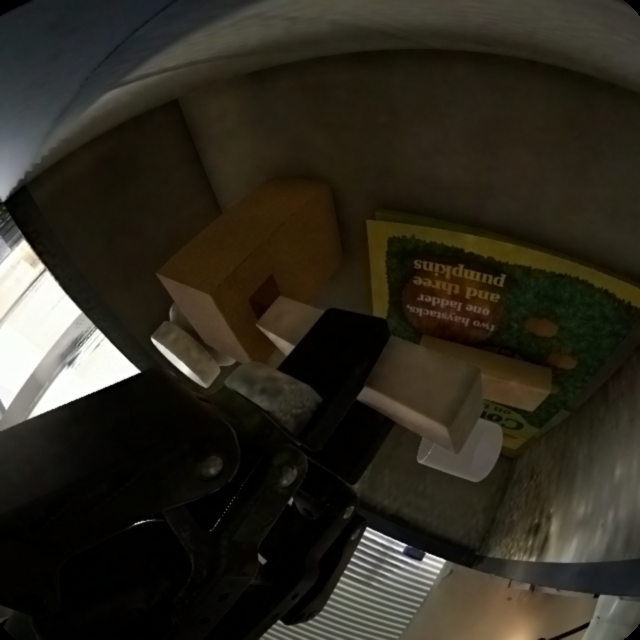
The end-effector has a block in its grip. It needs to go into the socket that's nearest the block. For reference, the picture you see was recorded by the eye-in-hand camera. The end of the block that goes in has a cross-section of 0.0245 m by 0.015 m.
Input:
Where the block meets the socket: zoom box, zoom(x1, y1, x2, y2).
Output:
zoom(170, 170, 520, 520)
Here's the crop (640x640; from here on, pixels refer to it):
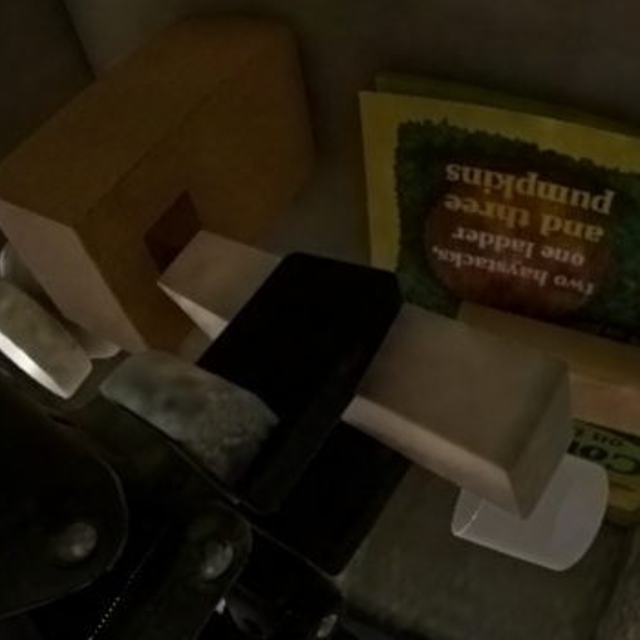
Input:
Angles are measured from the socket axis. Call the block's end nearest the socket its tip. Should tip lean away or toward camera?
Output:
toward
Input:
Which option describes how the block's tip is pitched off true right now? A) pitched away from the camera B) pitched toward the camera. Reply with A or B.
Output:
A
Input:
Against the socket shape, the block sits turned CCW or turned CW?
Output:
CCW
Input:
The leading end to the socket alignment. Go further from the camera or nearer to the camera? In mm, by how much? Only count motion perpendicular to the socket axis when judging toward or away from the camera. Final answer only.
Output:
0 mm
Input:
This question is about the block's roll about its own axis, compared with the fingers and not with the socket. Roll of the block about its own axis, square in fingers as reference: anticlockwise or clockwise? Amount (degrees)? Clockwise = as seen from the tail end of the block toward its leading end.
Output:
Anticlockwise, 6 degrees
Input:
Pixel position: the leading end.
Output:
(209, 289)
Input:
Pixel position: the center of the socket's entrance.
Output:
(182, 251)
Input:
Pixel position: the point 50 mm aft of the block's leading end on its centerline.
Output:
(394, 379)
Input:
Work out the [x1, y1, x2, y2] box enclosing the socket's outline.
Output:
[142, 187, 216, 310]
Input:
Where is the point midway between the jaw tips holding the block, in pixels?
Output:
(375, 333)
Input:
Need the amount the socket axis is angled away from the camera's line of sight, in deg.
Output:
54 degrees
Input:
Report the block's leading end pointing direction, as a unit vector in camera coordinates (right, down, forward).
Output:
[-0.65, -0.26, 0.71]
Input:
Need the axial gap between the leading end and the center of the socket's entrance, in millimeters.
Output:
11 mm
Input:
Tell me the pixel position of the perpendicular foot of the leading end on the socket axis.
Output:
(220, 265)
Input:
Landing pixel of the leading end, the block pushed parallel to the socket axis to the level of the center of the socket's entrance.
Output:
(172, 275)
